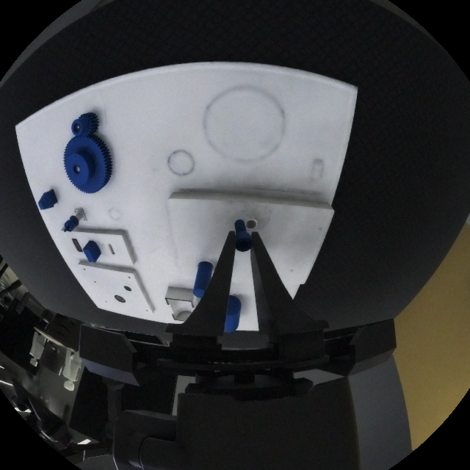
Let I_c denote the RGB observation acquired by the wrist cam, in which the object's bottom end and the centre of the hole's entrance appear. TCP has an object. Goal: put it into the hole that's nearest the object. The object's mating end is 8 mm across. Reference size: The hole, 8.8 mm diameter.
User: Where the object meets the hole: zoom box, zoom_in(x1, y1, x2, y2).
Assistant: zoom_in(180, 170, 280, 270)
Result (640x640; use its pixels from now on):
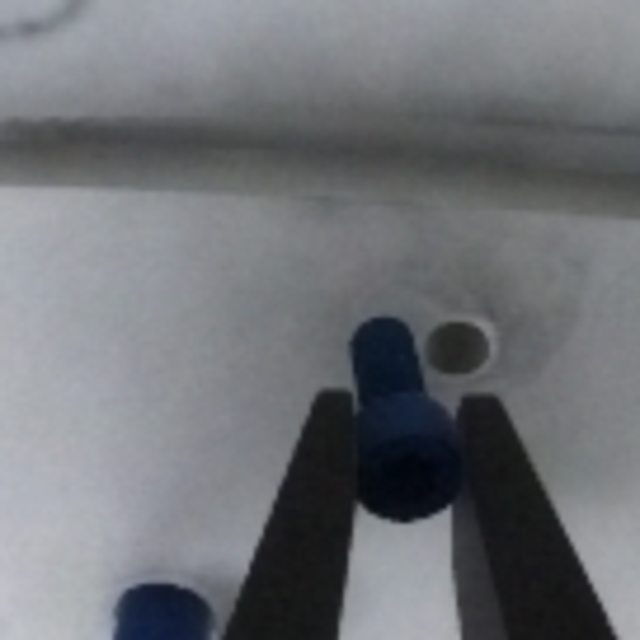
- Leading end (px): (381, 341)
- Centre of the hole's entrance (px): (457, 349)
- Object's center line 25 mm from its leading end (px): (406, 463)
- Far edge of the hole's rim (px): (457, 375)
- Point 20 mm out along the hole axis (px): (462, 438)
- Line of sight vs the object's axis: 33°
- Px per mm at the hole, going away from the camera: 5.9
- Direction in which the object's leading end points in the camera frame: [-0.09, -0.59, 0.80]
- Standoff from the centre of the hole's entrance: 12.9 mm
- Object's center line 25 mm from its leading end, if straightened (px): (378, 468)
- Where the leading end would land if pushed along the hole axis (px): (382, 287)

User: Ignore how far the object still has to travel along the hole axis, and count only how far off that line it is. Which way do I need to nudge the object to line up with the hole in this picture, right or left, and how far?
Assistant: Right, 10.0 mm

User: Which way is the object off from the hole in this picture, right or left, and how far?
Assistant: Left, 10.0 mm

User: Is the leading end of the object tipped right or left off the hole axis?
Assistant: Left

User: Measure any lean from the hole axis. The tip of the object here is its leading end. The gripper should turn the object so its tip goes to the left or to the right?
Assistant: So the tip goes to the right.

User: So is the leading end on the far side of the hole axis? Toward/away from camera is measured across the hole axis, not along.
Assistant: No

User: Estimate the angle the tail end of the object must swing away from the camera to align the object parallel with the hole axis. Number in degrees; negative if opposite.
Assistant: 1
